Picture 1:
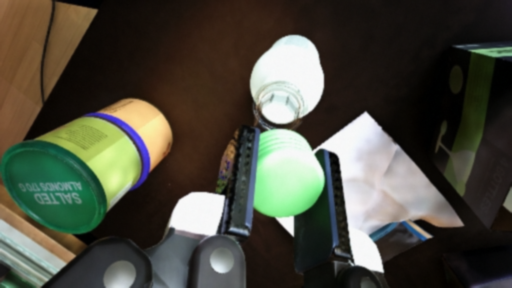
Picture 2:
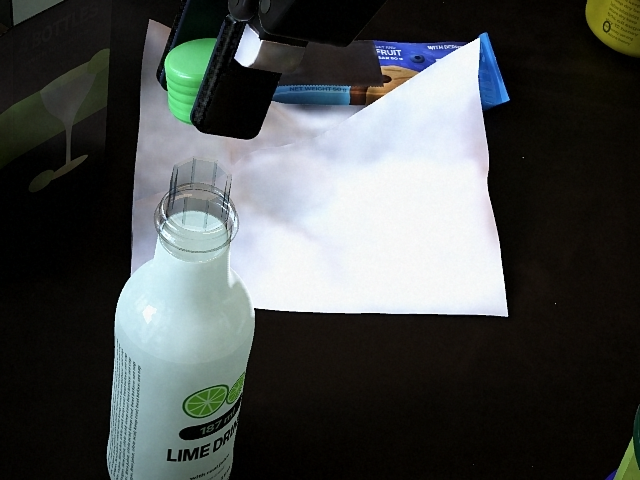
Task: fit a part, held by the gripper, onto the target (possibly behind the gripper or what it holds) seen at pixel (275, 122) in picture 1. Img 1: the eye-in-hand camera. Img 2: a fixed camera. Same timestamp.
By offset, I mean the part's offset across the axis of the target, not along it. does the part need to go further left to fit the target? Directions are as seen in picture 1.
yes
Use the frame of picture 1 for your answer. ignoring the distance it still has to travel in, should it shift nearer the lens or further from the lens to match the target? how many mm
nearer the lens, 3.2 mm
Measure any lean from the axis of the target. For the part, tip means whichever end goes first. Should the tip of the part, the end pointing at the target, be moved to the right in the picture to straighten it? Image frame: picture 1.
Yes
